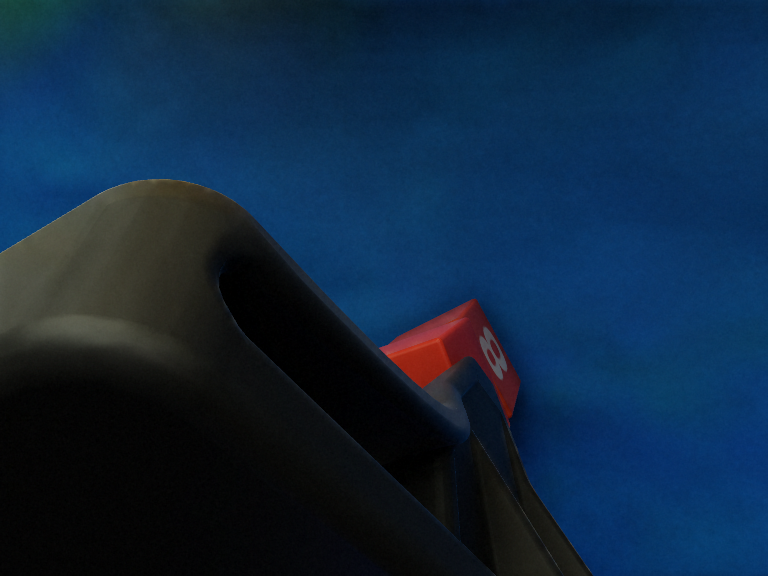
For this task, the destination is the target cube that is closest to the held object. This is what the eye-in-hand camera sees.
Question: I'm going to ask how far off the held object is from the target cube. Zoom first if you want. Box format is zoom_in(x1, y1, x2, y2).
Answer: zoom_in(300, 250, 570, 520)
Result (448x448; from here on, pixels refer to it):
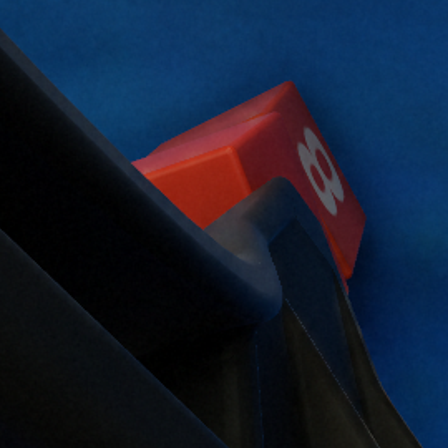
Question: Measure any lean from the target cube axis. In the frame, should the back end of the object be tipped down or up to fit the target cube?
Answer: down
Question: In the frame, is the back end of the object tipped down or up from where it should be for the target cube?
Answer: up
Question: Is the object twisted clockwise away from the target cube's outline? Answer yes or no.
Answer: Yes
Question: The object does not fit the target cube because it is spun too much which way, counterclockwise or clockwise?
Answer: clockwise
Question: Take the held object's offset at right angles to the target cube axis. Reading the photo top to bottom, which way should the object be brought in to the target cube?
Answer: Toward the bottom
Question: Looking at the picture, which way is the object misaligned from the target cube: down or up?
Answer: Up
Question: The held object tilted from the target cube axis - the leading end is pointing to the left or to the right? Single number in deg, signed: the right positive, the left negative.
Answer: 2.6
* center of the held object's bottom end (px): (227, 228)
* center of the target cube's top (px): (227, 232)
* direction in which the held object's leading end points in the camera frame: [0.34, -0.10, 0.94]
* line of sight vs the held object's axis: 21.3 deg
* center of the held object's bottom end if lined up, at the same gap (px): (221, 242)
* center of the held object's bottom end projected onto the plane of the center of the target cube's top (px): (233, 219)
